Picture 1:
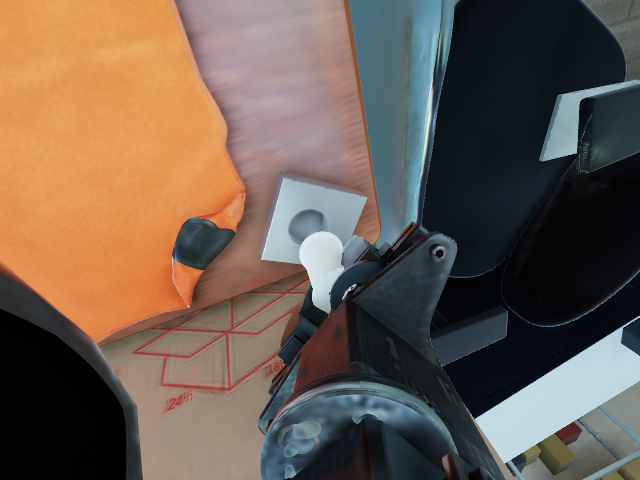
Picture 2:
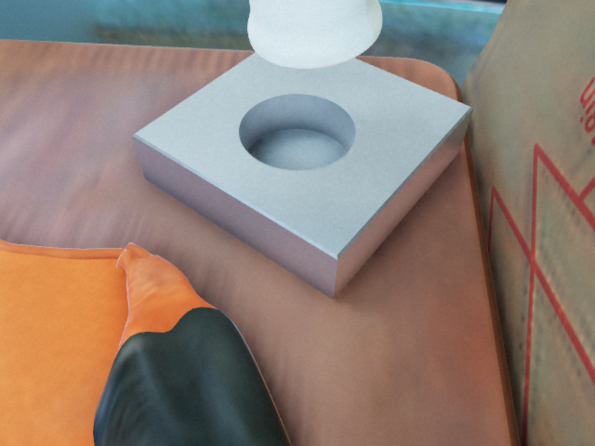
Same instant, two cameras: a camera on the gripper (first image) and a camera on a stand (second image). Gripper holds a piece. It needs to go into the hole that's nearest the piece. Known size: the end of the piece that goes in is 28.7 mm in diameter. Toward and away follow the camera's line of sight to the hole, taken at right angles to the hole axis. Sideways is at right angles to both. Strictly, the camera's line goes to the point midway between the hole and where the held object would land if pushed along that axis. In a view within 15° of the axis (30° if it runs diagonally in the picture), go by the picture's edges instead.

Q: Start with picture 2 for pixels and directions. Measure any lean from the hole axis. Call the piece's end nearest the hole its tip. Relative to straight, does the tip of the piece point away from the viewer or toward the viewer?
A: away
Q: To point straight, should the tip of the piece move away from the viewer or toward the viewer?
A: toward
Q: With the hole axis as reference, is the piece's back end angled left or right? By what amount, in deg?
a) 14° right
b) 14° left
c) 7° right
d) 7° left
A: d
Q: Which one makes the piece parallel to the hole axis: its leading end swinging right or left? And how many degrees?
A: Left, 7°
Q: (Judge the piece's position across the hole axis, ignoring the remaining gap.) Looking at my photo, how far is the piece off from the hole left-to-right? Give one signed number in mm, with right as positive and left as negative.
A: +4 mm
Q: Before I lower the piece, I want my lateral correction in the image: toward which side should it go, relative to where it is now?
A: The left.
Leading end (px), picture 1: [320, 251]
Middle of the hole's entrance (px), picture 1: [308, 228]
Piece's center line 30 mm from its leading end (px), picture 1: [332, 274]
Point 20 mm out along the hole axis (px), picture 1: [315, 241]
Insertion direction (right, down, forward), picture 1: [-0.27, -0.48, 0.83]
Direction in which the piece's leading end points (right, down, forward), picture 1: [-0.21, -0.40, 0.89]
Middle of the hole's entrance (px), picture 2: [297, 129]
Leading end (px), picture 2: [315, 30]
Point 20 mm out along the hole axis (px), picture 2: [298, 60]
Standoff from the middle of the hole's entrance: 27 mm
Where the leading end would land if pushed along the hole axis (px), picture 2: [311, 128]
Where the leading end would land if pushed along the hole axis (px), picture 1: [310, 232]
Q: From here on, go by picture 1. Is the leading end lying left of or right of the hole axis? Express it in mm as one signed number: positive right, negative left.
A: 0
